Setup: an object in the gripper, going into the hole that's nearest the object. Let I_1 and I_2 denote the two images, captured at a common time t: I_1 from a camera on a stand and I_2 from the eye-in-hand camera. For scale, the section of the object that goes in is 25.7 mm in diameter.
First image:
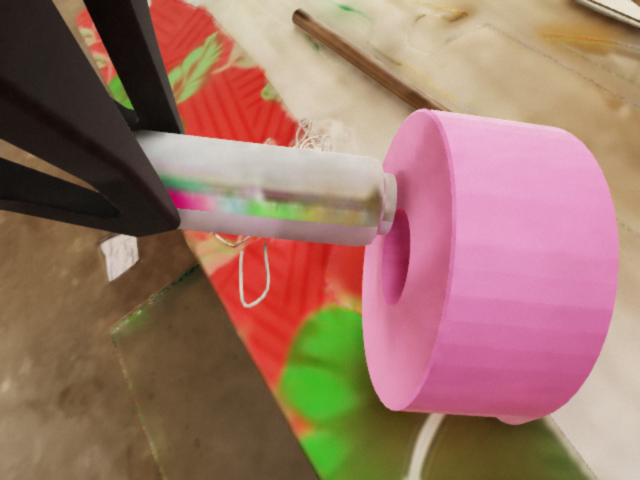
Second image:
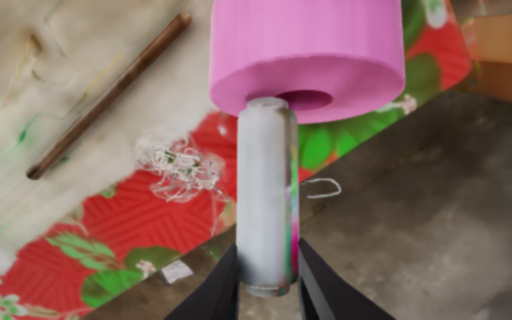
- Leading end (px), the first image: (388, 204)
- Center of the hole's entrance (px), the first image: (394, 257)
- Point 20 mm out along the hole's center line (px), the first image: (324, 249)
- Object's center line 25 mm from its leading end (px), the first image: (302, 195)
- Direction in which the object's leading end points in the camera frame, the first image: [0.99, 0.10, 0.11]
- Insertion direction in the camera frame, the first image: [0.99, 0.10, 0.12]
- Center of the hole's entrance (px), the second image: (301, 101)
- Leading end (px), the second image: (267, 104)
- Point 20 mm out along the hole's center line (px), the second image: (301, 145)
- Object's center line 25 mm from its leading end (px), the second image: (267, 161)
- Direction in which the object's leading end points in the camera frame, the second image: [0.00, -0.99, 0.10]
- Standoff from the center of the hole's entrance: 0.0023 m
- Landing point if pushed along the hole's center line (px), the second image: (267, 99)
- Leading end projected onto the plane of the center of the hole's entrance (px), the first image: (395, 205)

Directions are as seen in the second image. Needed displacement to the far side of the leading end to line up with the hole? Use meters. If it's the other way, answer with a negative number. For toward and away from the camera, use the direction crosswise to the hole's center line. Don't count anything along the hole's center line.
+0.0045

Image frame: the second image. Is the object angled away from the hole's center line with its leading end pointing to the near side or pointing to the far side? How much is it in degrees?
0 degrees

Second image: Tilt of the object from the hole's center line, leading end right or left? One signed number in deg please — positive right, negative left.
0

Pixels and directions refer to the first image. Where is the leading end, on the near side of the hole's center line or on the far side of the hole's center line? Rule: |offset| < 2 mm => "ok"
Far side

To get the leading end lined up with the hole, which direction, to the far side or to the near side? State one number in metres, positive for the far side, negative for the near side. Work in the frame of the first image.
-0.0047

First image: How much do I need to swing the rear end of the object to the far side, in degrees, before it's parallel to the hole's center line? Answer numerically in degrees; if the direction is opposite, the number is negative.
0
